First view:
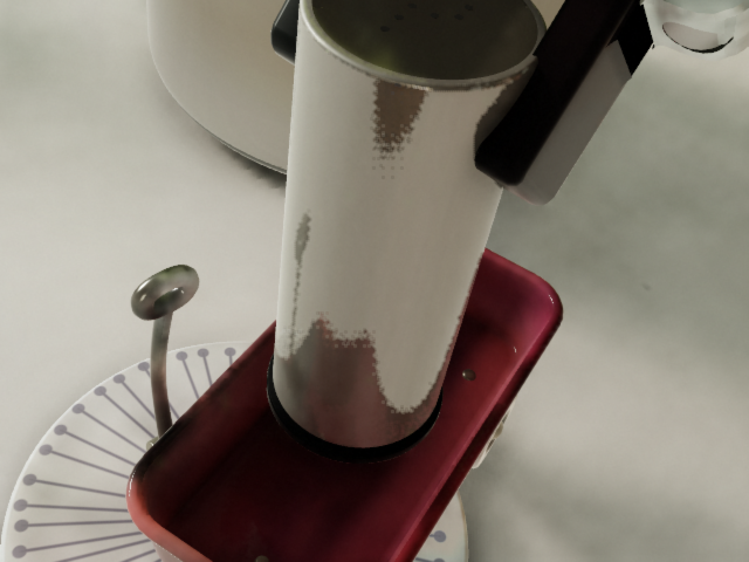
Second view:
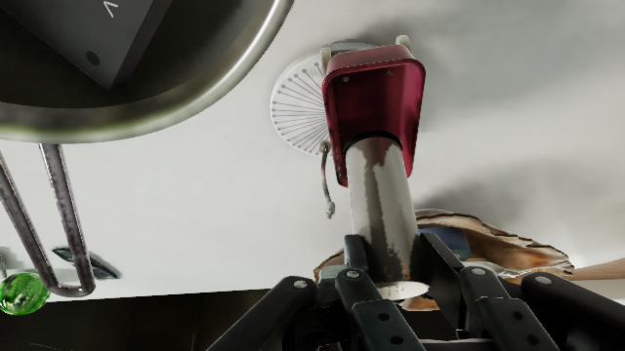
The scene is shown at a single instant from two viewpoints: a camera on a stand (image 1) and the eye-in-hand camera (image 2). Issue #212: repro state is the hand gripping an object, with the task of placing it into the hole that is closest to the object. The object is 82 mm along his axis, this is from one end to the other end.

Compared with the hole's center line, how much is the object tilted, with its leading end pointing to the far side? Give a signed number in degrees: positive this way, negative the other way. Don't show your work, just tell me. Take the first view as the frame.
1
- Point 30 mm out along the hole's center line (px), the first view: (399, 280)
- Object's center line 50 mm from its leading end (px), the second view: (384, 227)
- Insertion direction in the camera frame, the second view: [-0.03, -0.81, 0.58]
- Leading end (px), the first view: (354, 388)
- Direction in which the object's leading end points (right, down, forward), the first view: [-0.13, 0.67, 0.73]

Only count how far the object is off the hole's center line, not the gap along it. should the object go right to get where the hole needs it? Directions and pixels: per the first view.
yes

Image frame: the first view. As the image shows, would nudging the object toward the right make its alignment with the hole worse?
No
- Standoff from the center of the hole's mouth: 3 mm

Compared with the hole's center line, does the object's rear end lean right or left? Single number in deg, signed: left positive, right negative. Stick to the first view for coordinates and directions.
1
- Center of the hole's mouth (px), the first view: (374, 382)
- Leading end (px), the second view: (372, 149)
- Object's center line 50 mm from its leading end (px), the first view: (390, 198)
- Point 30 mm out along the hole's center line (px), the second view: (381, 180)

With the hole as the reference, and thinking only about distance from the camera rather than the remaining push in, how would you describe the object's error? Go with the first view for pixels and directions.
Closer to the camera than the target
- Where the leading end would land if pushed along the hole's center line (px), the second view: (371, 144)
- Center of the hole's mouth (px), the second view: (374, 137)
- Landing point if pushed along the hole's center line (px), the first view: (352, 398)

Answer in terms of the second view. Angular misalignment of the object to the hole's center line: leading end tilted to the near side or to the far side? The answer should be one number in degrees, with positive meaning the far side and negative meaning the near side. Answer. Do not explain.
-1

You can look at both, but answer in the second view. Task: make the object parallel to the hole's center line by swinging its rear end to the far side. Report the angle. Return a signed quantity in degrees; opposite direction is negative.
-1
